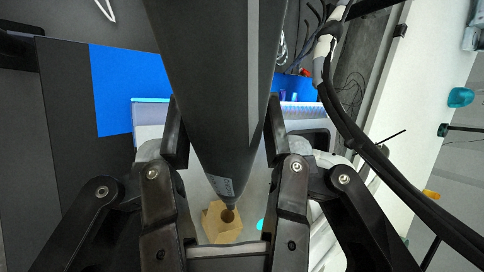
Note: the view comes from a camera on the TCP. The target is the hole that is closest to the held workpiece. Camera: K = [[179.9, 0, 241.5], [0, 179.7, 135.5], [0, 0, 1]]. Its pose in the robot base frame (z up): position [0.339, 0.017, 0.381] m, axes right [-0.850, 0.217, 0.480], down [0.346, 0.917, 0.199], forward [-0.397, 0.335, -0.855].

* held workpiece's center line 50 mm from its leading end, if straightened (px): [242, 179]

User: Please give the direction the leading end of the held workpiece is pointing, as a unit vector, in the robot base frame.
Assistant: [-0.04, 0.86, -0.51]
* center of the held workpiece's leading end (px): [230, 206]
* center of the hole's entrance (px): [227, 215]

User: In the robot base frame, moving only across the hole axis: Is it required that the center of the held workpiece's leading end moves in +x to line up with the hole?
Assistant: no
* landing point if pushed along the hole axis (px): [225, 218]
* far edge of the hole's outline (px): [230, 209]
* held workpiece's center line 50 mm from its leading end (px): [229, 185]

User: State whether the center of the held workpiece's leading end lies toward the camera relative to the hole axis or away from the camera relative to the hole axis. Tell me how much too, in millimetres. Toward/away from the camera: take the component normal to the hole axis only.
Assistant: toward, 4 mm

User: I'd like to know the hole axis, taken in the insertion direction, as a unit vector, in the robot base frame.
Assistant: [0.25, 0.83, -0.49]

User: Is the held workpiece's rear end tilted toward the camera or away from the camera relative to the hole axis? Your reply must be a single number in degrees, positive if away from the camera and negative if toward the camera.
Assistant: -13

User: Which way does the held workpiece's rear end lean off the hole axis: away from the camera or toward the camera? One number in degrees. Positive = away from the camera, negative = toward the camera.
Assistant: -13

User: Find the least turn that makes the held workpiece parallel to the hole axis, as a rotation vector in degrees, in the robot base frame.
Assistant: [0, -8, -14]
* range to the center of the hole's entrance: 24.7 cm
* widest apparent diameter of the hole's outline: 15 px
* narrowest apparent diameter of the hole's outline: 14 px
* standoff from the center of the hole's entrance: 29 mm

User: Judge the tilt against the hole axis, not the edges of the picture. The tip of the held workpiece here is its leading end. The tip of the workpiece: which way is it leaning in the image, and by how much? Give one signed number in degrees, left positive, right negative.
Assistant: -10°

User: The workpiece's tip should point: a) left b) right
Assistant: a
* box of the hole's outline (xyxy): [220, 208, 234, 223]
